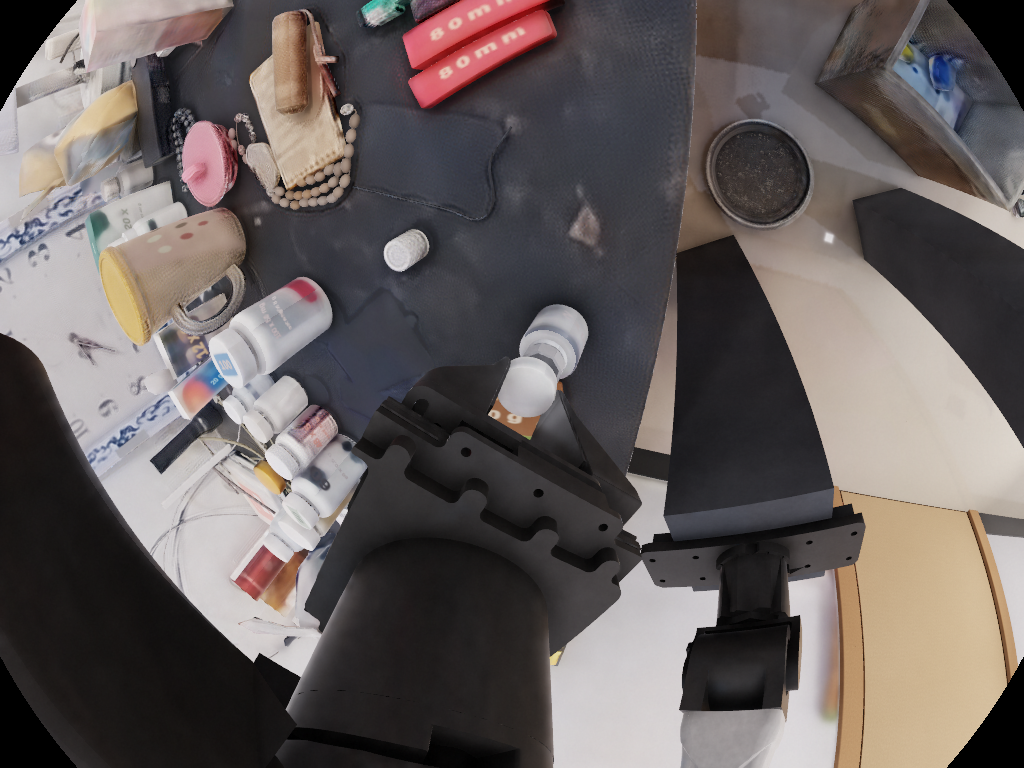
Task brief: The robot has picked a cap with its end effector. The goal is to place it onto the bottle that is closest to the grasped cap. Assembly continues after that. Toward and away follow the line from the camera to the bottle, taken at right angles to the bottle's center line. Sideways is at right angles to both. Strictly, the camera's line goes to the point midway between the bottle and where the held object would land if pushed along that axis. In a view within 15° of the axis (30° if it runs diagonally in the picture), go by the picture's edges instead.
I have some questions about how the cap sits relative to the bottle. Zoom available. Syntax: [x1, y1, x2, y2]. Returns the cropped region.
[480, 340, 580, 440]
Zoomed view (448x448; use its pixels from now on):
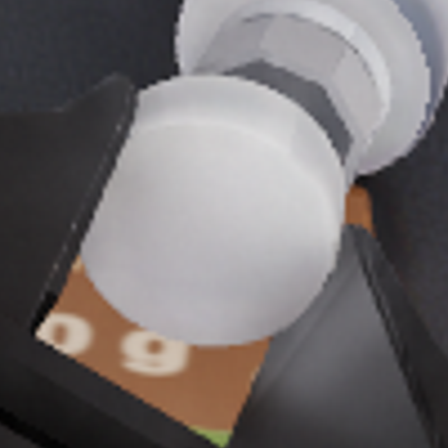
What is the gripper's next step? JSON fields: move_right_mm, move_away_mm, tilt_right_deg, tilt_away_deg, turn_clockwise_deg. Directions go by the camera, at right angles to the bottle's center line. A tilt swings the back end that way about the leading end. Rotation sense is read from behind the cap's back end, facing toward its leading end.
{"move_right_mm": 2.2, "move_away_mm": 0.0, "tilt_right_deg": -7, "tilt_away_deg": 9, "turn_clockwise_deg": 0}
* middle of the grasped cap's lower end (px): (218, 183)
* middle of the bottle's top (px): (269, 133)
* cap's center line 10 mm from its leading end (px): (203, 234)
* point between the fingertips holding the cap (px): (221, 207)
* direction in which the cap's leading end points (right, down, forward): [0.18, -0.51, 0.84]
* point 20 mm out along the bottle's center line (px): (210, 241)
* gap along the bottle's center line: 11.6 mm
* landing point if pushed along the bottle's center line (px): (252, 123)
